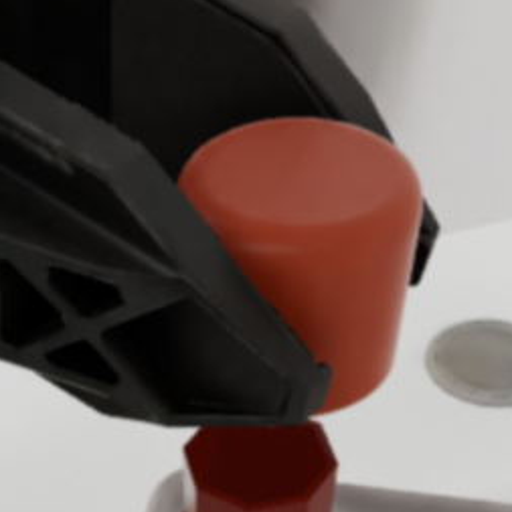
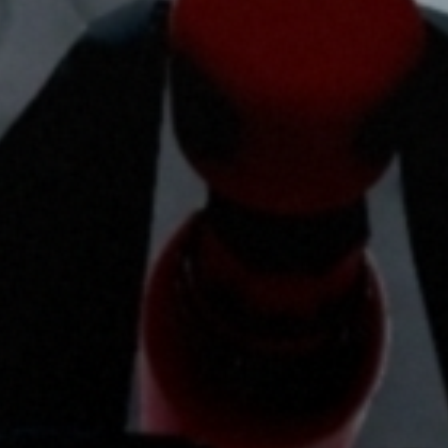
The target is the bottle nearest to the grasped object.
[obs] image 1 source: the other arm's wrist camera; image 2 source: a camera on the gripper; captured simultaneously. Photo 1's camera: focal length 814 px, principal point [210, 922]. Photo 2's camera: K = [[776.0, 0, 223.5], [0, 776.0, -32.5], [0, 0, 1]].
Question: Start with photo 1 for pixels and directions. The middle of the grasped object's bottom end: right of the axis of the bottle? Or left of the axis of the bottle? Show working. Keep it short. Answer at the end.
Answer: Leading end at [287, 350], bottle at [260, 456]
Gap along the axis ≈ 16.0 mm
Pushed straight on, it lands at [279, 453]
Its miss has a component of 19.0 px right
Scale that way ≈ 6.24 px/mm
Offset = 19.0 / 6.24 = 3.0 mm
So: Right
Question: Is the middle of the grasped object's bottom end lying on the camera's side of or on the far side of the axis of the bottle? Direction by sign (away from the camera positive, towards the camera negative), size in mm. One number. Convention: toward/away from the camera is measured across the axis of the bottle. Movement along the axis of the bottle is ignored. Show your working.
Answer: Photo 1: leading end at [287, 350], bottle at [260, 456]
Photo 2: leading end at [284, 114], bottle at [287, 197]
Let g be the gap along the axis, d the offset away from photo 1's camera, and s the offset to the right in photo 1
s ≈ 3.0 mm
In photo 1 it looks 13.2 mm out along the axis: 0.8 g + 0.6 d - 0.01 s = 13.2
In photo 2 it looks 10.4 mm out along the axis: 0.55 g - 0.52 d + 0.65 s = 10.4
Solving: g = 16.0 mm, d = 0.7 mm
So: 0.7
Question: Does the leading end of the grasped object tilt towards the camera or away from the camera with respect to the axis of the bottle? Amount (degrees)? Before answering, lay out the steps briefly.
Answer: If it were straight, the grasped object would be seen about 58° from end-on
It's seen about 60° from end-on
Its top leans 60 - 58 = 2° away from the camera, so its leading end points towards the camera
So: Towards, 2°
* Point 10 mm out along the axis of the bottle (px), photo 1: [263, 394]
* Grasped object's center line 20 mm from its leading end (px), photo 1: [299, 174]
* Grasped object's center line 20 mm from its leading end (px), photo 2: [299, 8]
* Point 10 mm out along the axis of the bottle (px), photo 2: [295, 156]
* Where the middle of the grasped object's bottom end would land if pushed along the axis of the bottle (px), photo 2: [273, 182]
